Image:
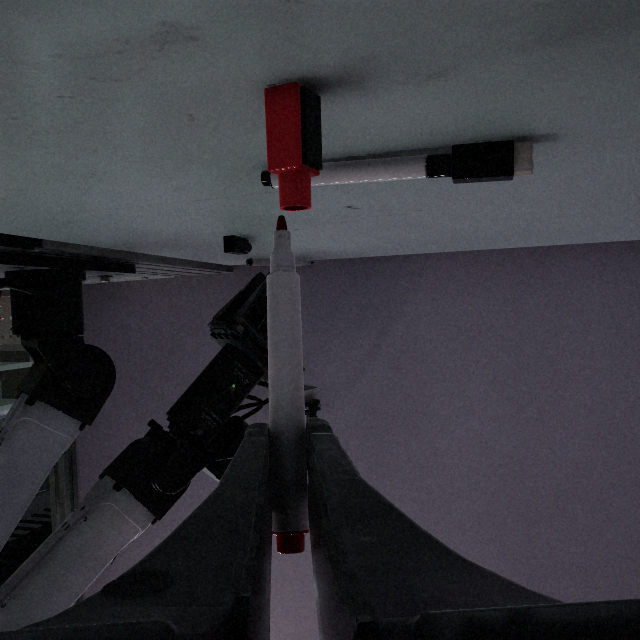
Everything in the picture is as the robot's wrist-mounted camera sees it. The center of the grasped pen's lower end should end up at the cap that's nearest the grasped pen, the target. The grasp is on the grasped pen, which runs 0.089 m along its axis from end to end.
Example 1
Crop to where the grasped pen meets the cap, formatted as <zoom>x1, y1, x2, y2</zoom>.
<zoom>210, 150, 340, 280</zoom>
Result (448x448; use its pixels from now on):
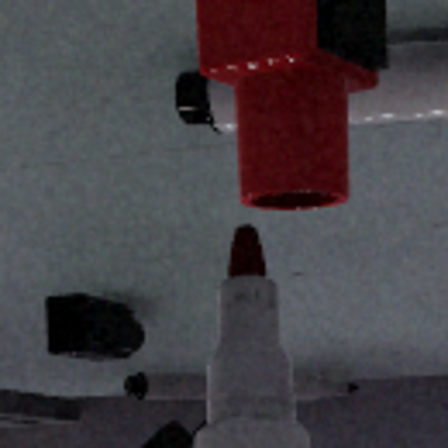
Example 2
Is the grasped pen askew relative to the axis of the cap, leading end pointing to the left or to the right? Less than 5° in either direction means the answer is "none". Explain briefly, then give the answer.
Leading end at [246, 227]
10 mm back along its center line: [249, 340]
If it were straight, that would be at [250, 349]
The difference has a component of 0.5 px to the left
At about 12.28 px/mm, that's 0.5 / 12.28 = 0.0 mm
Its tail end leans asin(0.0 / 10) = 0° that way
=> none
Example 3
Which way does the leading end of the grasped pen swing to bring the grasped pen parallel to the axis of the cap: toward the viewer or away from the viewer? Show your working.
If it were straight, the grasped pen would be seen about 81° from end-on
It's seen about 64° from end-on
Its tail end leans 81 - 64 = 17° toward the viewer, so its leading end points away from the viewer
=> Toward
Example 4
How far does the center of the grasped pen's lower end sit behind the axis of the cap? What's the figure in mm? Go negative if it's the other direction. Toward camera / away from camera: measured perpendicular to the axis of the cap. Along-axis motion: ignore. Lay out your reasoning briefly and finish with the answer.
Leading end at [246, 227], cap at [295, 200]
Gap along the axis ≈ 2.4 mm
Pushed straight in, it lands at [244, 198]
Its miss has a component of 3.9 px toward the viewer
Scale that way ≈ 2.13 px/mm
Offset = 3.9 / 2.13 = 1.8 mm
=> -1.8
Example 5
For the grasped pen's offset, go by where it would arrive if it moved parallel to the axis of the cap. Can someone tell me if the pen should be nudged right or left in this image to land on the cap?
It should be nudged right.
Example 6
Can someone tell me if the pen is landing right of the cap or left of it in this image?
It's landing left of it.
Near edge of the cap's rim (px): [295, 192]
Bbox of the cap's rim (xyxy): [250, 192, 339, 208]
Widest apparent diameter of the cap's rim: 89 px
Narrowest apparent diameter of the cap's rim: 16 px
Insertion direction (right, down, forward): [-0.04, -1.00, -0.02]
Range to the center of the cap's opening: 17.1 cm
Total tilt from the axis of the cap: 17°
